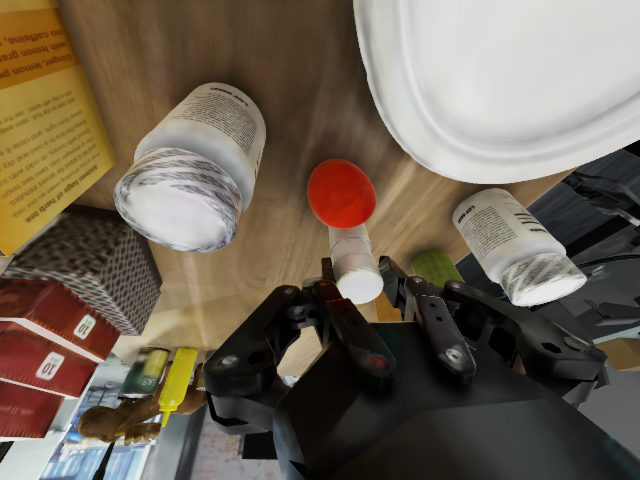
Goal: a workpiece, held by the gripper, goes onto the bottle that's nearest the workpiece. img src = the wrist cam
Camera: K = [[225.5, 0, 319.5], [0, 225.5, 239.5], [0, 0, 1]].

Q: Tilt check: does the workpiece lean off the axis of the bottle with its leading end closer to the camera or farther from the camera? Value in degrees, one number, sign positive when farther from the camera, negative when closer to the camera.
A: 13

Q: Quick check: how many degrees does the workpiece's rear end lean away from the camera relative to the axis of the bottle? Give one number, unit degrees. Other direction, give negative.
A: -13

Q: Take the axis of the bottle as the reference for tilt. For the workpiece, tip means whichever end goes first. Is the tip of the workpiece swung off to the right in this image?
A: No.

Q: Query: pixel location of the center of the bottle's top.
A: [353, 263]

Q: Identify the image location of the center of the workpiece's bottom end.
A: [354, 268]

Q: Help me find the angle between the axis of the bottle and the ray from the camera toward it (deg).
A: 55 deg

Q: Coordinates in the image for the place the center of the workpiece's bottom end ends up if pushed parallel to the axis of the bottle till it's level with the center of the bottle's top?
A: [353, 262]

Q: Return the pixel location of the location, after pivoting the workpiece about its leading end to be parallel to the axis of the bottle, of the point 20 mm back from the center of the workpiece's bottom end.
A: [358, 293]

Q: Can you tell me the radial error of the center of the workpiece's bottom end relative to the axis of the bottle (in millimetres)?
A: 1.9 mm
